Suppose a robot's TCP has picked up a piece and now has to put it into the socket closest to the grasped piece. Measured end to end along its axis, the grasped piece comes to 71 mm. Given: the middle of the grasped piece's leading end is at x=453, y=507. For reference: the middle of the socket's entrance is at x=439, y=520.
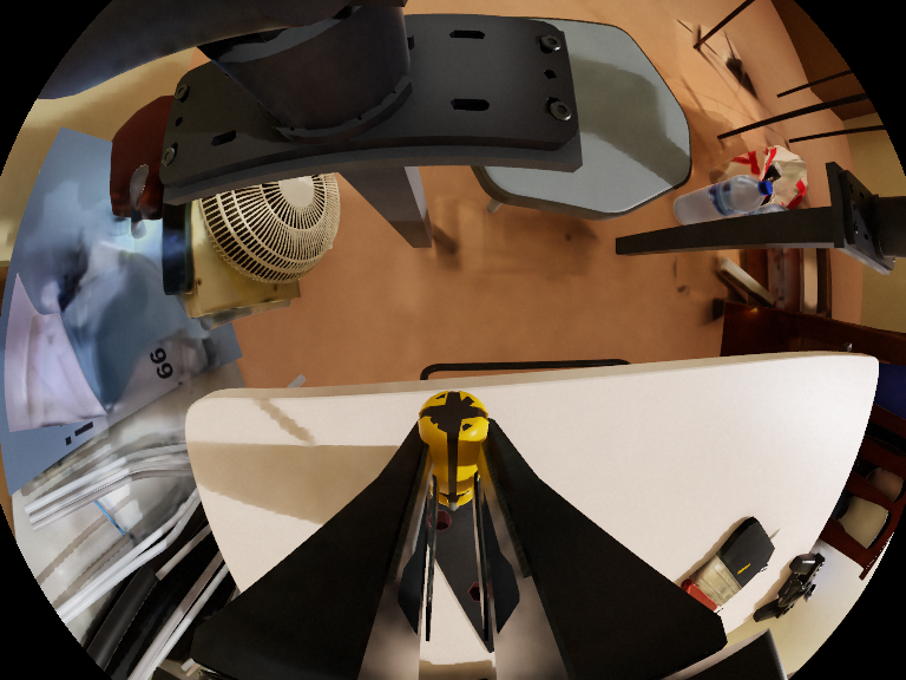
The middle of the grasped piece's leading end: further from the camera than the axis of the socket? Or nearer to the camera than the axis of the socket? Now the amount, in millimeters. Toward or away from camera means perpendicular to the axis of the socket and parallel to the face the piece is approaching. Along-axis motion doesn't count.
5.2 mm further
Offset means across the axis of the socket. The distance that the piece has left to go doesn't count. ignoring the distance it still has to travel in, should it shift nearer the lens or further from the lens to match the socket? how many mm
nearer the lens, 5.2 mm
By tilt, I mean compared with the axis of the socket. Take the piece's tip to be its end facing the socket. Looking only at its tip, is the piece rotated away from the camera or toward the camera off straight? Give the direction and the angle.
Away from the camera, 2°
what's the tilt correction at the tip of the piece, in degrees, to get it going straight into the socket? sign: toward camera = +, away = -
+2°
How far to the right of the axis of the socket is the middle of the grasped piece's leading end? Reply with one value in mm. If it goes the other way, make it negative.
5.7
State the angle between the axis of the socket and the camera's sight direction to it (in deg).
18
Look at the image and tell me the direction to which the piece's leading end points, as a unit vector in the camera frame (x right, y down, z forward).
[0.00, 0.73, 0.68]
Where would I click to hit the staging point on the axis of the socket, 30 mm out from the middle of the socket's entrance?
x=437, y=493
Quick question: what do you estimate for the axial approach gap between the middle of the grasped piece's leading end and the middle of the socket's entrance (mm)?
1.7
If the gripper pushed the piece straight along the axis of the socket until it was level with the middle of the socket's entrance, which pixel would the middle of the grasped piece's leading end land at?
x=453, y=508
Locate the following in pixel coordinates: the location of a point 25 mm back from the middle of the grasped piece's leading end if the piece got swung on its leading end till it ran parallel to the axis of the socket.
x=453, y=483
